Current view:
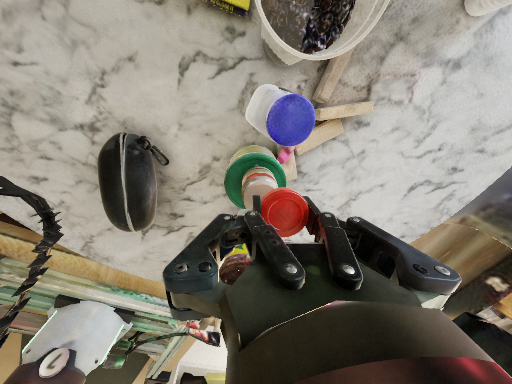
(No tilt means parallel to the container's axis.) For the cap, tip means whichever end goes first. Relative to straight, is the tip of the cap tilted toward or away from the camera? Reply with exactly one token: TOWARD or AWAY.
AWAY
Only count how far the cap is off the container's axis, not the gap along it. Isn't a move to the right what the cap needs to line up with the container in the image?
No
